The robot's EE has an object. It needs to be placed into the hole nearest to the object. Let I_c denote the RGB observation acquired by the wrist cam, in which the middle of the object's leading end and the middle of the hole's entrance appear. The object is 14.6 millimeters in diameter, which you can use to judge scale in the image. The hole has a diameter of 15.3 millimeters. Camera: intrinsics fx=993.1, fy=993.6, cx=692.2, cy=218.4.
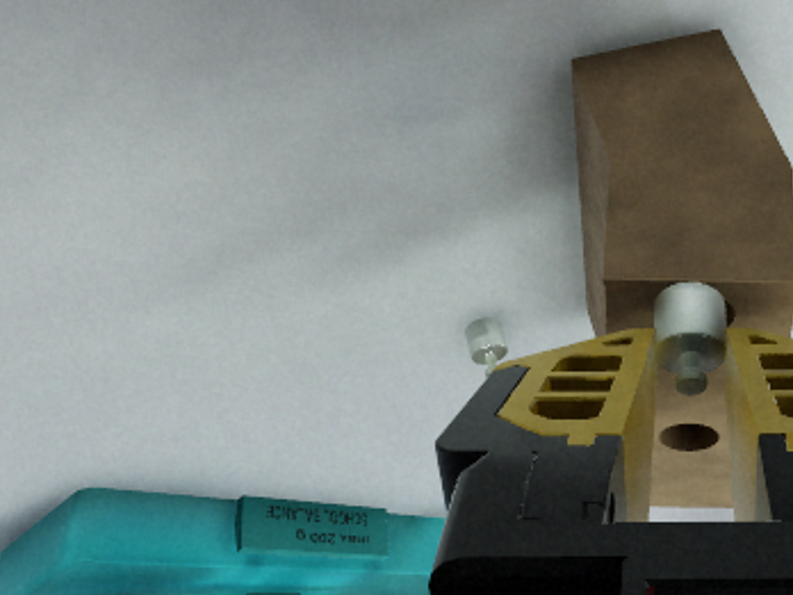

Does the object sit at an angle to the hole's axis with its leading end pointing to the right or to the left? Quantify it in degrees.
Left, 1°
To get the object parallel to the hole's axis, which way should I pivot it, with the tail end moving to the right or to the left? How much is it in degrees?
Left, 1°
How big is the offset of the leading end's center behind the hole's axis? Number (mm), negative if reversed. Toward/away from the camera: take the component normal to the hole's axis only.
-5.5
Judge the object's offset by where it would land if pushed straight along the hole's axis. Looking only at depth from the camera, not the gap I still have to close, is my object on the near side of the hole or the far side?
It's on the near side.
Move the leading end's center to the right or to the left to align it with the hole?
Right
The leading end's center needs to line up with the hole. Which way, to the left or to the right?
Right
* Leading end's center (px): (689, 303)
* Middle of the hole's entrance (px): (698, 315)
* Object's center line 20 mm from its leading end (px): (691, 384)
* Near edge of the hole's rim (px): (698, 294)
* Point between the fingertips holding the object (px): (690, 352)
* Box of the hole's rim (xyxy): [662, 294, 735, 335]
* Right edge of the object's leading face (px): (725, 302)
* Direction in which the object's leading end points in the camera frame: [-0.02, -0.72, 0.69]
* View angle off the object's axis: 51°
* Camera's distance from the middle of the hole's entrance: 21.0 cm
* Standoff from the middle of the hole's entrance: 0.7 mm
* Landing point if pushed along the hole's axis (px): (689, 300)
